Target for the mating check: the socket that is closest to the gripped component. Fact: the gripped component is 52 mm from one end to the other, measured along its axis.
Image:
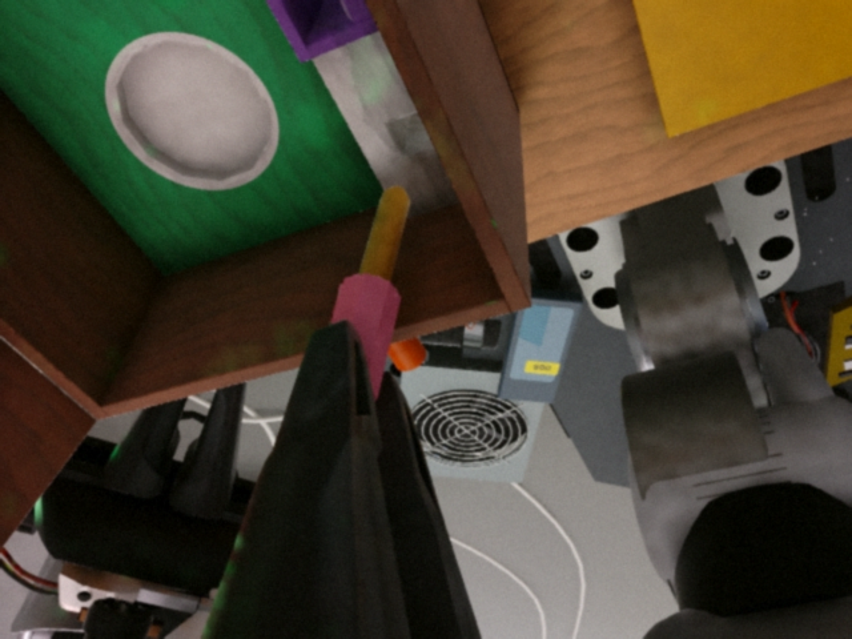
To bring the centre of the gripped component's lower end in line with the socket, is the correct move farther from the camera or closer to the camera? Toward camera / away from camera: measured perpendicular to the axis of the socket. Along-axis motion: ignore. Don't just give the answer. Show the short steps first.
Leading end at (398, 190), socket at (412, 133)
Gap along the axis ≈ 7.8 mm
Pushed straight in, it lands at (401, 170)
Its miss has a component of 38.7 px farther from the camera
Scale that way ≈ 4.06 px/mm
Offset = 38.7 / 4.06 = 9.5 mm
So: Closer
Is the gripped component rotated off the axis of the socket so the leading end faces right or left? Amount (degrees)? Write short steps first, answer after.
Leading end at (398, 190)
30 mm back along its center line: (369, 296)
If it were straight, that would be at (383, 284)
The difference has a component of 11.9 px left
At about 5.45 px/mm, that's 11.9 / 5.45 = 2.2 mm
Its tail end leans asin(2.2 / 30) = 4° that way, so its leading end points right
So: Right, 4 deg
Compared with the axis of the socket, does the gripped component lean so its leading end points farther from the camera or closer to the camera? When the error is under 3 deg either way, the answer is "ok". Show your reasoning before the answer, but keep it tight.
Leading end at (398, 190)
30 mm back along its center line: (369, 296)
If it were straight, that would be at (383, 284)
The difference has a component of 15.7 px farther from the camera
At about 4.01 px/mm, that's 15.7 / 4.01 = 3.9 mm
Its tail end leans asin(3.9 / 30) = 7° that way, so its leading end points closer to the camera
So: Closer
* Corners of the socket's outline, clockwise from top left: (386, 123), (422, 109), (438, 143), (402, 155)
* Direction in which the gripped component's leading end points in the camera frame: [0.15, -0.77, 0.62]
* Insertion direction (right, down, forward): [0.06, -0.69, 0.72]
